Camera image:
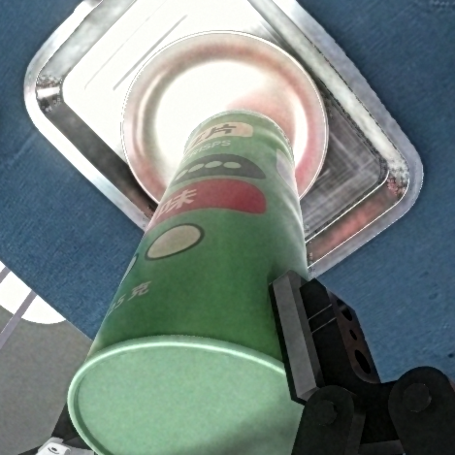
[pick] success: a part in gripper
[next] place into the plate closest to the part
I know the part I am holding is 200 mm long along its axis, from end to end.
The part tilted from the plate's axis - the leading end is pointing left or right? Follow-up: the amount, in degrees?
0.9 degrees left
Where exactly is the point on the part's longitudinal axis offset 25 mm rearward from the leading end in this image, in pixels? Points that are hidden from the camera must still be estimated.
(236, 177)
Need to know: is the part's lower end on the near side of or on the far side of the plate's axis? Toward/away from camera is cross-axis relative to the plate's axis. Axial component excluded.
Far side
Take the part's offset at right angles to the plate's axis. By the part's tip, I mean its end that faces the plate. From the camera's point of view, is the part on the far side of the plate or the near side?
The far side
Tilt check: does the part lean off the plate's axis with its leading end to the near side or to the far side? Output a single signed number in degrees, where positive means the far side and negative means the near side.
1.0
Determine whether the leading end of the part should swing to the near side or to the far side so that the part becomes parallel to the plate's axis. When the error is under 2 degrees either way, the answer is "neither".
neither
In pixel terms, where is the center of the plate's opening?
(221, 136)
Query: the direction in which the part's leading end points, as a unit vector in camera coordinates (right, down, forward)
[0.04, -0.40, 0.91]
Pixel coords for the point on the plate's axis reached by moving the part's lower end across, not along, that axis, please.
(219, 142)
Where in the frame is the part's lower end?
(238, 162)
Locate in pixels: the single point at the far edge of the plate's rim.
(198, 222)
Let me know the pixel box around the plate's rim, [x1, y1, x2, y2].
[124, 34, 324, 226]
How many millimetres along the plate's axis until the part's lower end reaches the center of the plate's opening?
11.5 mm
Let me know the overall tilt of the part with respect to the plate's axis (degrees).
1.3
